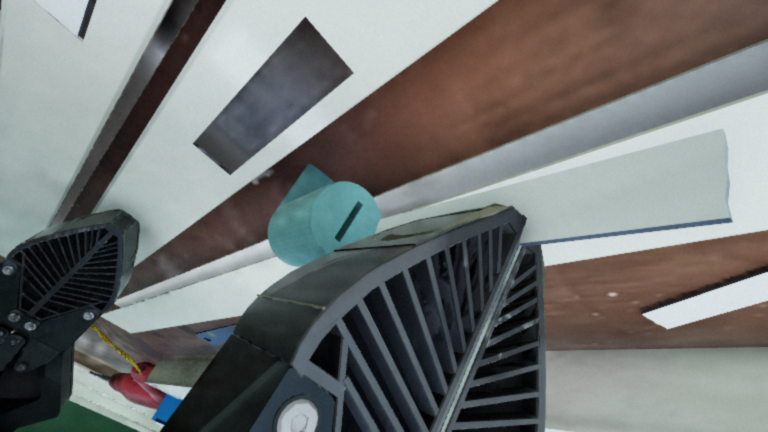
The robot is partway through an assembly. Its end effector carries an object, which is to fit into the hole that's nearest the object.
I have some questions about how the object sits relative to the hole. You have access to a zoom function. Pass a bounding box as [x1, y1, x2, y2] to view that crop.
[260, 180, 420, 340]
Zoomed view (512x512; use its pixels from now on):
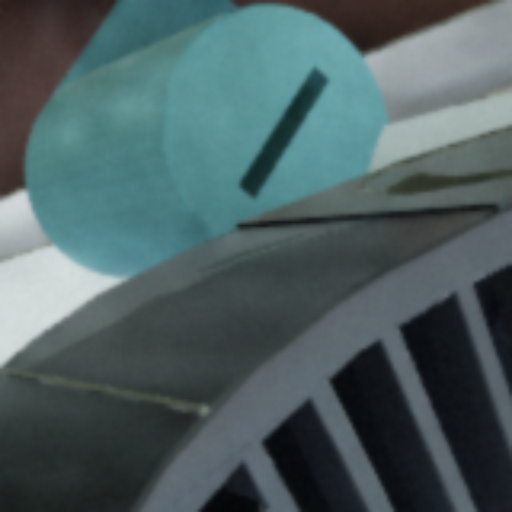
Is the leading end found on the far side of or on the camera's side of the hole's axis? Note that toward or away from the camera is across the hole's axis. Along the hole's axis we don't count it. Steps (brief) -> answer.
Leading end at (361, 196), hole at (285, 130)
Gap along the axis ≈ 13.7 mm
Pushed straight in, it lands at (281, 209)
Its miss has a component of 20.2 px towards the camera
Scale that way ≈ 8.88 px/mm
Offset = 20.2 / 8.88 = 2.3 mm
Answer: Camera's side
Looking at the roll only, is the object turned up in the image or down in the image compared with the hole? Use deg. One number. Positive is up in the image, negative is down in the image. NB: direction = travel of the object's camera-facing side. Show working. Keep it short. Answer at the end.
Across its leading end, its midline runs from (333, 268) to (388, 128)
Matched to the hole, that would run from (325, 262) to (396, 135)
So it's rolled about 8° down in the image
Answer: -8
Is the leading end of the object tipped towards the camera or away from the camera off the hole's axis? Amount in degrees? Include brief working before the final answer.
Leading end at (361, 196)
10 mm back along its center line: (434, 182)
If it were straight, that would be at (432, 185)
The difference has a component of 2.6 px away from the camera
At about 9.75 px/mm, that's 2.6 / 9.75 = 0.3 mm
Its back end leans asin(0.3 / 10) = 2° that way, so its leading end points towards the camera
Answer: Towards, 2°
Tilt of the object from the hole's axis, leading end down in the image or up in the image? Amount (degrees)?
Down, 1°
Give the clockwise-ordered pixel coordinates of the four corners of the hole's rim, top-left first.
(314, 65), (329, 79), (254, 199), (237, 185)
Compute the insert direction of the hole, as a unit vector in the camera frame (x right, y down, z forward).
[-0.59, 0.14, 0.79]
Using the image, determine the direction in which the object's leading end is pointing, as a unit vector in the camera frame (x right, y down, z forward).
[-0.61, 0.17, 0.78]
